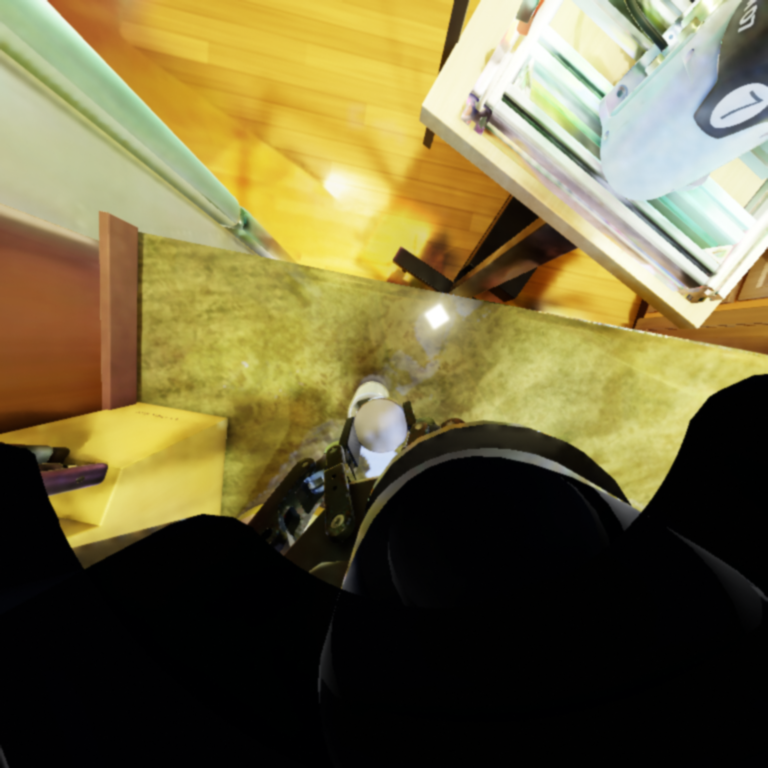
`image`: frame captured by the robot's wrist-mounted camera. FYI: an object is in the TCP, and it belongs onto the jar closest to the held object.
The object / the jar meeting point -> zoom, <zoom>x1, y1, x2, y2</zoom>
<zoom>330, 360, 440, 470</zoom>
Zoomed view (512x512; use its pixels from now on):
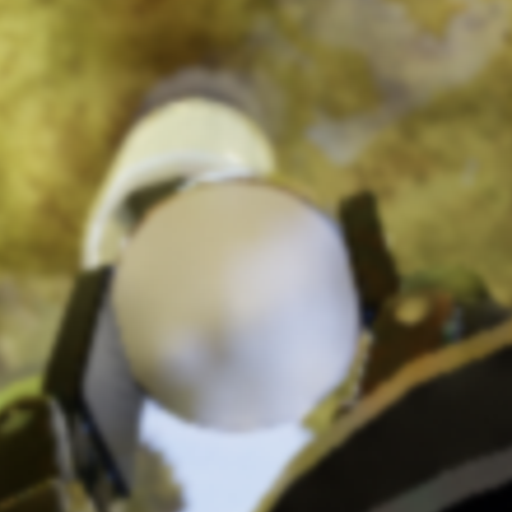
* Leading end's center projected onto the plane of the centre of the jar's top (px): (243, 269)
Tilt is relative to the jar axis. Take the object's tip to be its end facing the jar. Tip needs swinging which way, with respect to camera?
Toward the camera.
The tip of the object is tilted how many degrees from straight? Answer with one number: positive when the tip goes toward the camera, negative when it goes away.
-7.6°
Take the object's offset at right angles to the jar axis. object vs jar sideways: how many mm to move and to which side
11.8 mm, left
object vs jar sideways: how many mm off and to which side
11.8 mm, right
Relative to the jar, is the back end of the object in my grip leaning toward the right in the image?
No
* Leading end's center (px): (244, 291)
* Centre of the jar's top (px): (182, 268)
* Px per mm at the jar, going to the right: 5.2
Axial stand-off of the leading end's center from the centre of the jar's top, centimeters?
Hard to tell at this size: about 0.30 to 2.50 cm. A closer look would help.
